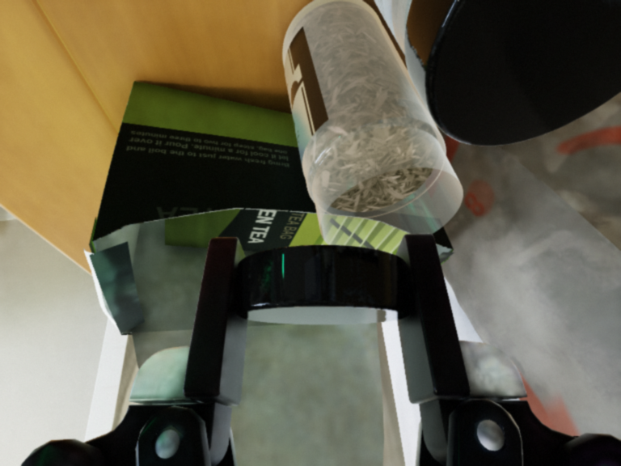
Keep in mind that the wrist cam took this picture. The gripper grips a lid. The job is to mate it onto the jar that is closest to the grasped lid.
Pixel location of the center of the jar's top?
[376, 179]

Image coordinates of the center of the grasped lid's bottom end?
[321, 269]

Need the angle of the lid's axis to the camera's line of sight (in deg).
76

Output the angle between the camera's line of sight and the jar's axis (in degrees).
52

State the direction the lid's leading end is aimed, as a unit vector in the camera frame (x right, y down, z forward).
[0.00, -0.94, 0.34]

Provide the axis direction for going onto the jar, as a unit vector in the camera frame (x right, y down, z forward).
[-0.15, -0.83, 0.54]

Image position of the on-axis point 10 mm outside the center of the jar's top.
[385, 205]

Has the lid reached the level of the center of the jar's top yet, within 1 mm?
No

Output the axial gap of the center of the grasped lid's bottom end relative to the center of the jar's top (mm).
24.0

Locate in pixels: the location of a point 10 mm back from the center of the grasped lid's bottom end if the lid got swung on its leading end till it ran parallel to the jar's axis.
[328, 304]

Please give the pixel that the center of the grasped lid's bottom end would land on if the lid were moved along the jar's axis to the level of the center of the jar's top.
[308, 201]

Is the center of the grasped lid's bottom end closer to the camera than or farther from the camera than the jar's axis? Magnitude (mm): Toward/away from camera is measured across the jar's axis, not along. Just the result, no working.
1.6 mm farther

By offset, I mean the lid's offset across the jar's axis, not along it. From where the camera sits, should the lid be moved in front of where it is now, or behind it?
in front

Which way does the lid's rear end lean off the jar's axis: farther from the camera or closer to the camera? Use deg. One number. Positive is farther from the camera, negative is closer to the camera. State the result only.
11

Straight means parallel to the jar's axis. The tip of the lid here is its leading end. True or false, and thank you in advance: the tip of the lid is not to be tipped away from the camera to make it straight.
False

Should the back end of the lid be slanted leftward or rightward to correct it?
It should be slanted rightward.

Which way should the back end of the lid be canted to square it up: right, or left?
It should be canted right.

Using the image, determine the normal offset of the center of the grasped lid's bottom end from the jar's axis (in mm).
21.8
